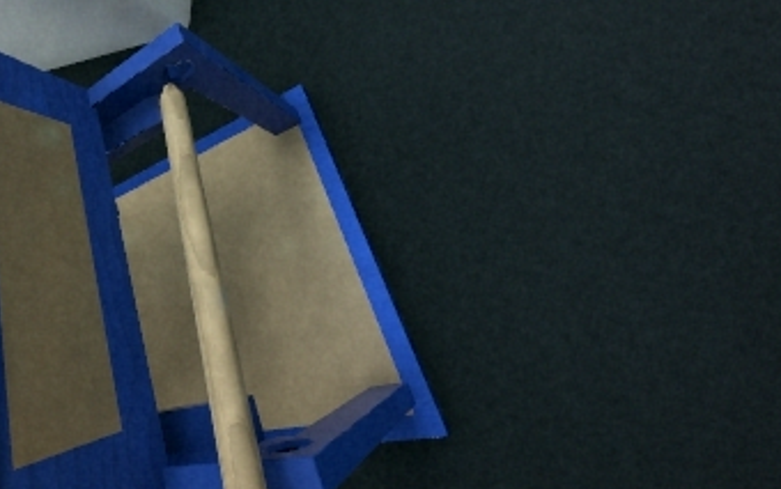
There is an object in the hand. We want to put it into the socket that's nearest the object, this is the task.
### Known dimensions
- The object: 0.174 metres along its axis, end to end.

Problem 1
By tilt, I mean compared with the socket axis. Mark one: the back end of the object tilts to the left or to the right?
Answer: left
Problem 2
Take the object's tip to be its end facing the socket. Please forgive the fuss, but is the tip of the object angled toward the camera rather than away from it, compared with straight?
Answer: No
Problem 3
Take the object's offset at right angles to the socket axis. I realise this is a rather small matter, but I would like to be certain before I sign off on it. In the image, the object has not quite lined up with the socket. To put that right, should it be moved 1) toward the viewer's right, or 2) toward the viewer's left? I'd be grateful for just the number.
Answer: 1
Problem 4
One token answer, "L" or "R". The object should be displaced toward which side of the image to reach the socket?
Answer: R
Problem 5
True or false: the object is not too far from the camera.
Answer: False
